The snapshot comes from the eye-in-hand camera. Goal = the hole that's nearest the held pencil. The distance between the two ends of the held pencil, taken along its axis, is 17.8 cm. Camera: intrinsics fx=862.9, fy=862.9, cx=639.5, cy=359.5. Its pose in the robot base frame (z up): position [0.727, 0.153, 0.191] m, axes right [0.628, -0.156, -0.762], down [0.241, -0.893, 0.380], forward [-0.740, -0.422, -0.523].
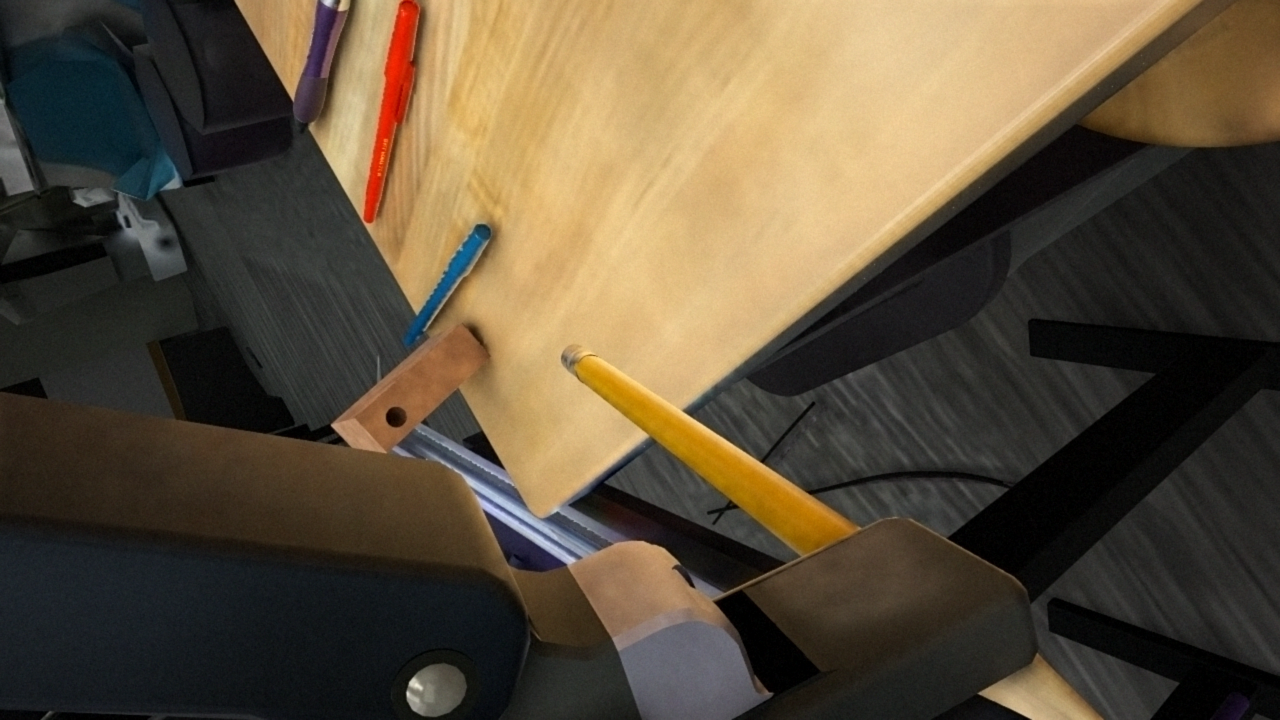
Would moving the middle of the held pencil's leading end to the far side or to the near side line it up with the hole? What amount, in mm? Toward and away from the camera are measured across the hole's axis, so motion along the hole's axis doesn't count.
Far side, 1 mm
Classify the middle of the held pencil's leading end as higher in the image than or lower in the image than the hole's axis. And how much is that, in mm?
Higher, 4 mm
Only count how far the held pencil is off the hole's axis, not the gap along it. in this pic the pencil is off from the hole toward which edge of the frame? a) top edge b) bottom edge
a
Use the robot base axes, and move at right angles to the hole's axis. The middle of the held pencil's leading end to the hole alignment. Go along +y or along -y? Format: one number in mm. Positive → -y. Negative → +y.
4
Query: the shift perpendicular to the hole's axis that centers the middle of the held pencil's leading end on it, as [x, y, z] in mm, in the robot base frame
[1.7, -4.1, -0.4]
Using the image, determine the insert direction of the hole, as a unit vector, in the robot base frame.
[-0.92, -0.39, 0.00]
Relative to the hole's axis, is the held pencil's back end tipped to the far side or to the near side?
Near side
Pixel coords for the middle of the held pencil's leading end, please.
(575, 358)
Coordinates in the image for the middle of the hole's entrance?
(396, 417)
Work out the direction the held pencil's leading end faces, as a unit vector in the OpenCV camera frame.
[-0.33, -0.19, 0.93]
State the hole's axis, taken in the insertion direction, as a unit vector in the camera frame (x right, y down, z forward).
[-0.52, 0.12, 0.85]
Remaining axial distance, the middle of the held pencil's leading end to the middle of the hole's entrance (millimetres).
180 mm
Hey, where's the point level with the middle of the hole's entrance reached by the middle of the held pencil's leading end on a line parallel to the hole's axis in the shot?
(391, 408)
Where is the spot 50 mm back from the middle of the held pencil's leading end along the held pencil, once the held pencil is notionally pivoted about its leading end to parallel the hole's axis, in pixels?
(678, 329)
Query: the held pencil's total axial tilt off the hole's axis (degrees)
21.5°
